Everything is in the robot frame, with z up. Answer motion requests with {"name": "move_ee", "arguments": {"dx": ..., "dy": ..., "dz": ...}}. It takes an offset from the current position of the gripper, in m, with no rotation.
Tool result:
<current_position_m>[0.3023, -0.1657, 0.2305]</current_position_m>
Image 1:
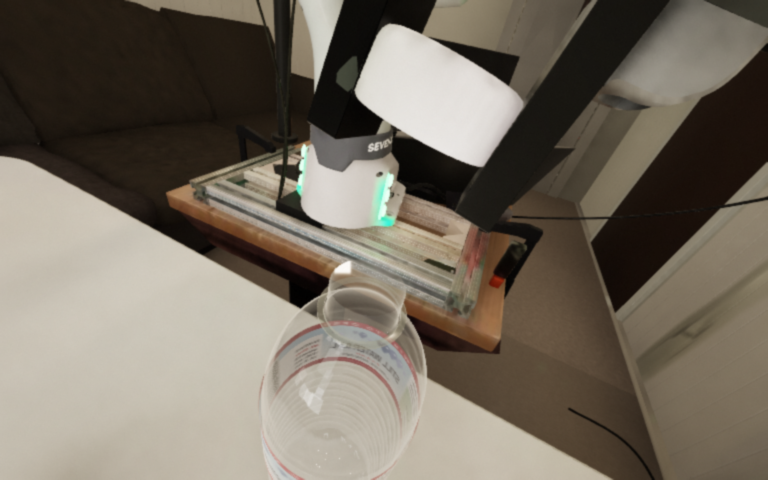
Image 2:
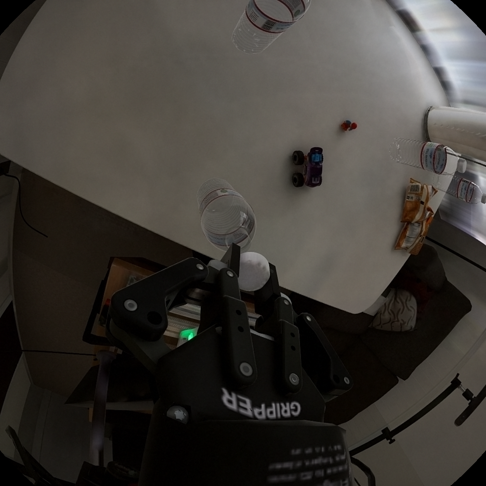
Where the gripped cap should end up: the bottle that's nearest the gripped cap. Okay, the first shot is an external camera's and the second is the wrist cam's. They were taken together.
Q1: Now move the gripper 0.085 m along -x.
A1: {"name": "move_ee", "arguments": {"dx": -0.0850, "dy": 0.0000, "dz": 0.0000}}
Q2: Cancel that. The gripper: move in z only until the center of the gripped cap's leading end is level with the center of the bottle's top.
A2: {"name": "move_ee", "arguments": {"dx": 0.0000, "dy": 0.0000, "dz": -0.0456}}
